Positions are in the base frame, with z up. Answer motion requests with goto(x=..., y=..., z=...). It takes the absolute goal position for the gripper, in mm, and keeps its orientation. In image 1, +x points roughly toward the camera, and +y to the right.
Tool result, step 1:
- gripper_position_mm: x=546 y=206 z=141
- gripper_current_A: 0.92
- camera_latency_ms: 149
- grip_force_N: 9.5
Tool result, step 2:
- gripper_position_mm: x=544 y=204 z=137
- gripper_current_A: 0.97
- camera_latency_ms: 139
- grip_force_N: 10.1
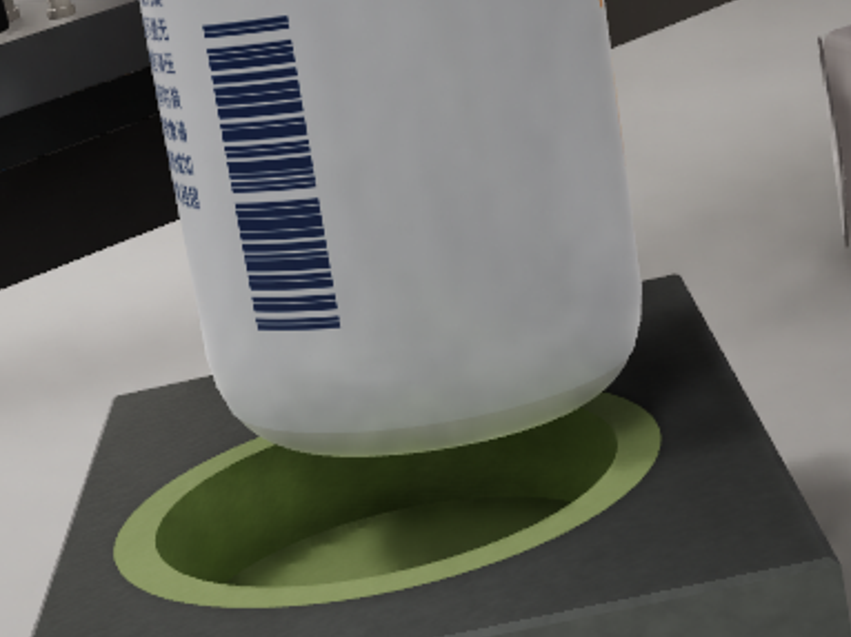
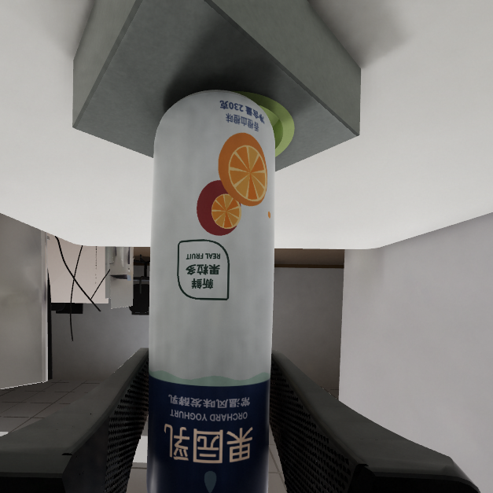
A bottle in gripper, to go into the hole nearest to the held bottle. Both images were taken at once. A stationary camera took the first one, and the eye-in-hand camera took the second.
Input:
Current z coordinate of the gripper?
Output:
137 mm

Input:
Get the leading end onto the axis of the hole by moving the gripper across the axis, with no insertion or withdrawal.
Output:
goto(x=558, y=197, z=137)

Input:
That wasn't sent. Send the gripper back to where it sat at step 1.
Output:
goto(x=546, y=206, z=141)
